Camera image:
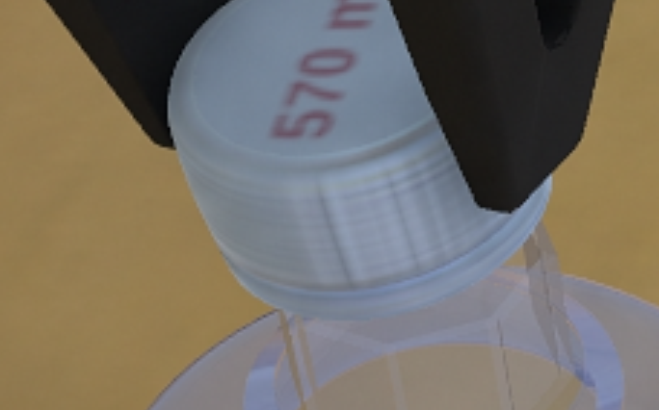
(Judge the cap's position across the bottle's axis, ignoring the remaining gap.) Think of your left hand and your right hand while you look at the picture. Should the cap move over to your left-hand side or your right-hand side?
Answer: It should move over to the right-hand side.
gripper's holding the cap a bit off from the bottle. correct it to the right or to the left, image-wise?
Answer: to the right
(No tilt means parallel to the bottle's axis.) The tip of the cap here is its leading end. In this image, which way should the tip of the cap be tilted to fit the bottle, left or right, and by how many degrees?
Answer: Left, 6 degrees
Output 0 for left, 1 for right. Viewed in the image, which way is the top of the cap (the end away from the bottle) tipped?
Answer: 0
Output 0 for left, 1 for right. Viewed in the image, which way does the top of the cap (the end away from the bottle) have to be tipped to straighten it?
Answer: 1
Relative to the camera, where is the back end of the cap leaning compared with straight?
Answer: Toward the camera
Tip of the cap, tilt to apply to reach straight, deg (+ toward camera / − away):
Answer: 2°
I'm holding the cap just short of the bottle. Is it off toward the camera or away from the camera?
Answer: It's off away from the camera.
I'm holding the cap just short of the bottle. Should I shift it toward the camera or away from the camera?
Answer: I should shift it toward the camera.
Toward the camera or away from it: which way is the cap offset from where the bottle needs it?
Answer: Away
